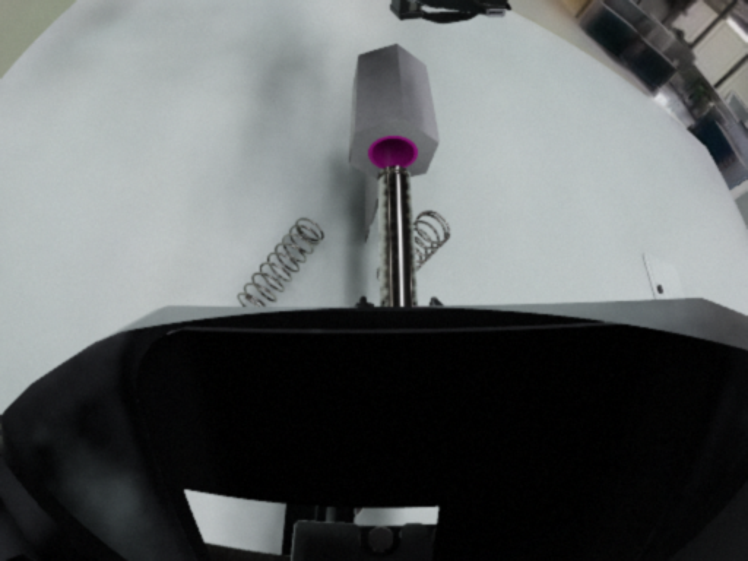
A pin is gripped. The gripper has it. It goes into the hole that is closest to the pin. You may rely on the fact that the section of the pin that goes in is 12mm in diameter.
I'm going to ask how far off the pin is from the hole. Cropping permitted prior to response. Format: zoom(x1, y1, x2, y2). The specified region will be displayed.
zoom(300, 110, 510, 320)
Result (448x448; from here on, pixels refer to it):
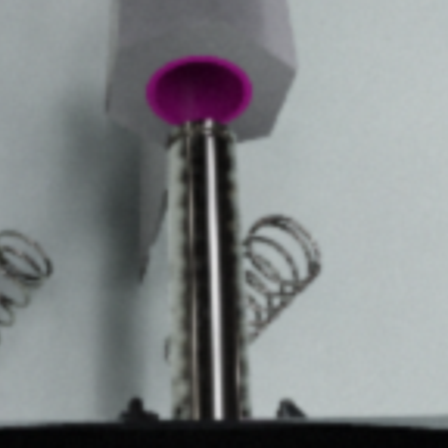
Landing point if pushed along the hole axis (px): (199, 108)
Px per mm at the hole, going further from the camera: 3.9
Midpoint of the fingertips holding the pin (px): (209, 414)
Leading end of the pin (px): (201, 137)

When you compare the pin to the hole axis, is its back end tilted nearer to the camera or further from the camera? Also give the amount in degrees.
Further, 4 degrees

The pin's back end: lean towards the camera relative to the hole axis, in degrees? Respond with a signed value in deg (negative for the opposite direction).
-4

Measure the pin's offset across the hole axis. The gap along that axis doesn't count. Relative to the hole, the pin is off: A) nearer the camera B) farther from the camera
B

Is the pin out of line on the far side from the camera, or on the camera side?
On the far side from the camera, 4 mm.
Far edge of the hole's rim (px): (200, 123)
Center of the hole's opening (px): (199, 93)
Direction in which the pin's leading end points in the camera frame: [-0.01, -0.93, 0.36]
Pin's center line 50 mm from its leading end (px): (211, 412)
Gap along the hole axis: 7 mm
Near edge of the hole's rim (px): (197, 61)
